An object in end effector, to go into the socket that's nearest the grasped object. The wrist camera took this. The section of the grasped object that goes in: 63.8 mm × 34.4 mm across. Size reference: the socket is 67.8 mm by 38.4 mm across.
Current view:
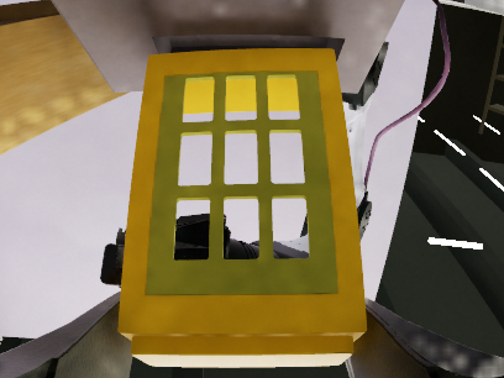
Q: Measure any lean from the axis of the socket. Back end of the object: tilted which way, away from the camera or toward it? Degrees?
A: Toward the camera, 15°

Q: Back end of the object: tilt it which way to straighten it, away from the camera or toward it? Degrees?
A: Away from the camera, 15°

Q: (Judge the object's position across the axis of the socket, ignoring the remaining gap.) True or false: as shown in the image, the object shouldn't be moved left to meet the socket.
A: True

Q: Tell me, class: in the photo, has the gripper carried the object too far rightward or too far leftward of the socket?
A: It has carried it too far leftward.

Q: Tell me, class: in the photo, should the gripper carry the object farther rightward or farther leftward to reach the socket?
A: It should carry it farther rightward.

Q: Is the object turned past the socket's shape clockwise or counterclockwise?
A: counterclockwise

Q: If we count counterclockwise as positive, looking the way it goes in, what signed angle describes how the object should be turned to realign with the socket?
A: -2°

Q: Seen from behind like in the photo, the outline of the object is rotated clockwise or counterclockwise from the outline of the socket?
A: counterclockwise

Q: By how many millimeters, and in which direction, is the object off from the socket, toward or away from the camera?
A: 4 mm toward the camera

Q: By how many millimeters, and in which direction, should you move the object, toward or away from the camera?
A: 4 mm away from the camera
